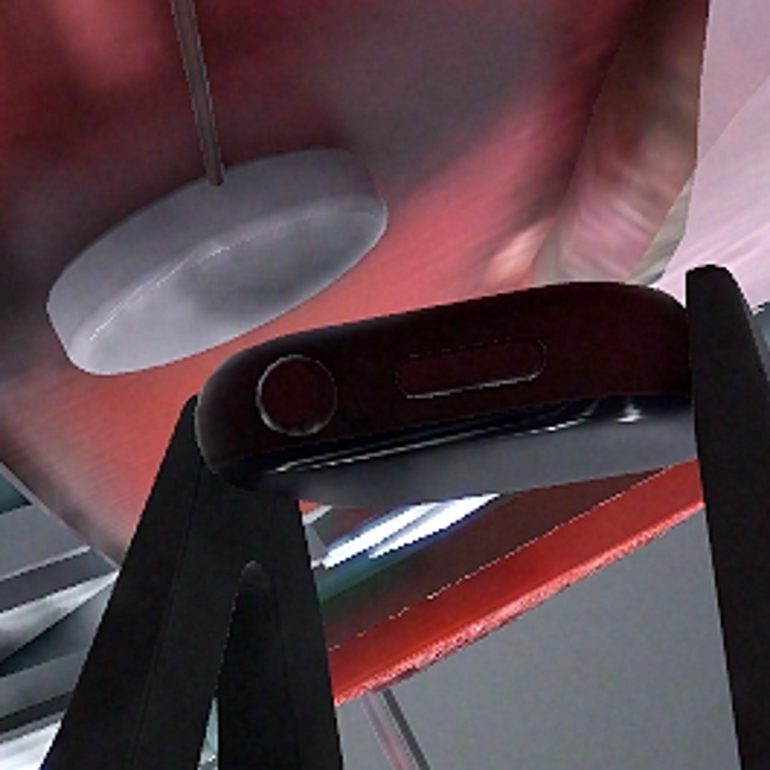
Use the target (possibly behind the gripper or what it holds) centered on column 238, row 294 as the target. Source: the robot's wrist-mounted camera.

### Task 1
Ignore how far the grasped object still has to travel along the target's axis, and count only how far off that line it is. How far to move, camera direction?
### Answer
6 mm toward the camera.

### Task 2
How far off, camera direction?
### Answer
6 mm too far from the camera.

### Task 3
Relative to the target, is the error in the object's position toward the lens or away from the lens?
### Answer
Away from the lens

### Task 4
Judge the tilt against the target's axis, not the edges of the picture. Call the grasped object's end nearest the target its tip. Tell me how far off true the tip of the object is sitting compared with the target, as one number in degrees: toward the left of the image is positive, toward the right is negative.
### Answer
-21.3°

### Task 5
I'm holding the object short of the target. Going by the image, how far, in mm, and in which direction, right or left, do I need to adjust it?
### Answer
17 mm, left

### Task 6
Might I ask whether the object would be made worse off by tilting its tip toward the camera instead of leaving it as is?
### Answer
No

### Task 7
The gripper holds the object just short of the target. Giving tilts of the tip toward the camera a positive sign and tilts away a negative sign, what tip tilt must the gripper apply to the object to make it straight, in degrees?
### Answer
+2.5°

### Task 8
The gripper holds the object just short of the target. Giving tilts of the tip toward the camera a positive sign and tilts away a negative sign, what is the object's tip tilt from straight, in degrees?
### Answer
-2.5°
